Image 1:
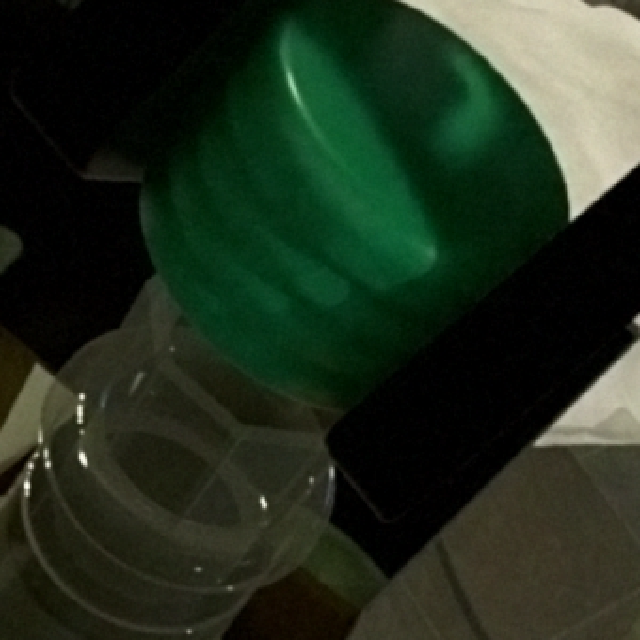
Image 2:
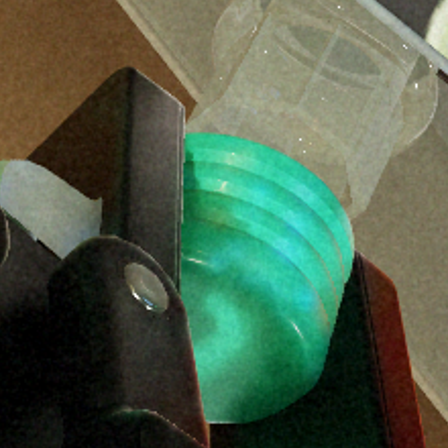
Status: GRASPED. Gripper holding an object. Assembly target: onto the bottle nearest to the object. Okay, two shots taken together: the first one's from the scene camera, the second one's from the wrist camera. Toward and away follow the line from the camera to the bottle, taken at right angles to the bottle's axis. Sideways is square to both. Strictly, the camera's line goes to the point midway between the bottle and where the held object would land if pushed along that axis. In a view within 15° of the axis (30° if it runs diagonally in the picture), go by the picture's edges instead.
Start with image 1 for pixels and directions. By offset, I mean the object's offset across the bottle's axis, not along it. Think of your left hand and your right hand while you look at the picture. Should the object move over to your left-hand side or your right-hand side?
It should move over to the right-hand side.
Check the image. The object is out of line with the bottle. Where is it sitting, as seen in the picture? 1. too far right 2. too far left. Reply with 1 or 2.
2
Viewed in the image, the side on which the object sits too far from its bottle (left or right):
Left
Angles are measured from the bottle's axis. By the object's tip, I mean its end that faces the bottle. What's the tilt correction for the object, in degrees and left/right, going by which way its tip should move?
7° right
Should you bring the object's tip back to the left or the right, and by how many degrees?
The right, 7°
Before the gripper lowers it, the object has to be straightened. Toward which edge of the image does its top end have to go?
Left
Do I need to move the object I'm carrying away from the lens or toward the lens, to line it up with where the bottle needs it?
I need to move it away from the lens.
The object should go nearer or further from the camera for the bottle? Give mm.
Further, 0.6 mm.
